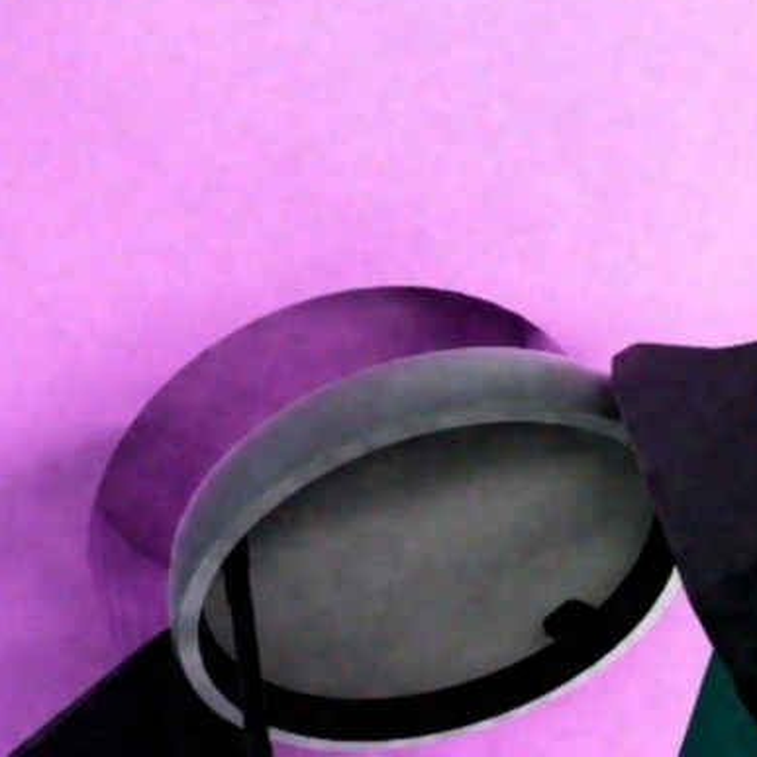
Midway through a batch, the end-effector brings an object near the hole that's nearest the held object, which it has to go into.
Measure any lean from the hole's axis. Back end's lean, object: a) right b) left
b
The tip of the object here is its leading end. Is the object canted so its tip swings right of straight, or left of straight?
Right
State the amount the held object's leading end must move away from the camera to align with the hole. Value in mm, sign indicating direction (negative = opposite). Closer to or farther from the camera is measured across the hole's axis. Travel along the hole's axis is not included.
3.9
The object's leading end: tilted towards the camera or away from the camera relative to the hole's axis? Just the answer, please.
towards
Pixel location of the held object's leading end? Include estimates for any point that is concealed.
x=425, y=523
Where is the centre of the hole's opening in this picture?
x=366, y=530
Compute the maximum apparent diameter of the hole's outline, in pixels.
545
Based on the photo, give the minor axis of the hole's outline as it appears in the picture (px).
424
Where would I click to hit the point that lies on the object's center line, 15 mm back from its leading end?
x=467, y=656
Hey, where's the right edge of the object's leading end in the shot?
x=653, y=437
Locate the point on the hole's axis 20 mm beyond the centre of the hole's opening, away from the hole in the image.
x=424, y=663
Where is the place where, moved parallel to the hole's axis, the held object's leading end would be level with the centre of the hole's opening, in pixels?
x=402, y=478
